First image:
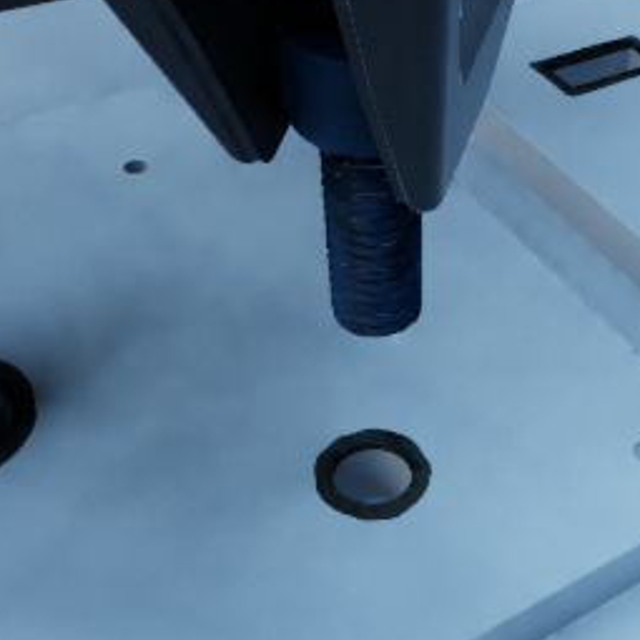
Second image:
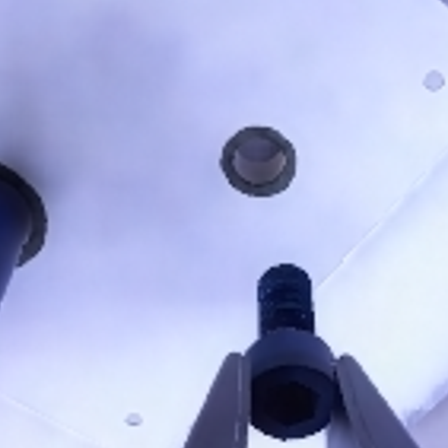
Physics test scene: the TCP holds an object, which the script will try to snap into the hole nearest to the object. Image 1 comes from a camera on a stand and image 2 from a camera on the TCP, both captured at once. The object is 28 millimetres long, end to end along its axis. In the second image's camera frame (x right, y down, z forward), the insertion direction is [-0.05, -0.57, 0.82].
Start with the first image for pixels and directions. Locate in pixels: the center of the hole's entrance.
(372, 473)
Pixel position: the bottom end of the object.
(377, 306)
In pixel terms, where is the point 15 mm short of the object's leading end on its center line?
(371, 167)
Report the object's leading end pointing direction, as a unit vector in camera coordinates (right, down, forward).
[-0.10, 0.68, 0.73]
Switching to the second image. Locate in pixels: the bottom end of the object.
(284, 284)
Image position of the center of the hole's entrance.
(259, 162)
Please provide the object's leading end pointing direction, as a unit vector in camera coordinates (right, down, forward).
[-0.05, -0.59, 0.81]
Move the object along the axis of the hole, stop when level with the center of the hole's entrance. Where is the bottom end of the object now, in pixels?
(279, 192)
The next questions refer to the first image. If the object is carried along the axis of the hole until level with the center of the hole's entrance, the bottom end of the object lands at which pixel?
(382, 518)
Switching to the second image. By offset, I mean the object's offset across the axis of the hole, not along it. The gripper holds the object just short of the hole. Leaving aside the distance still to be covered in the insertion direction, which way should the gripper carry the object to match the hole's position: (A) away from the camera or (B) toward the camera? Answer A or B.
B
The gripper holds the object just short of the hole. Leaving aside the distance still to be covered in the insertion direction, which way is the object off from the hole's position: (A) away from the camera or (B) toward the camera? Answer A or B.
A
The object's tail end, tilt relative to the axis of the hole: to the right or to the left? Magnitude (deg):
0°
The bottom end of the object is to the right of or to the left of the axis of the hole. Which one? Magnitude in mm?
Right, 3.3 mm
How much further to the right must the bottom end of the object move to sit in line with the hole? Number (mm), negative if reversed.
-3.3
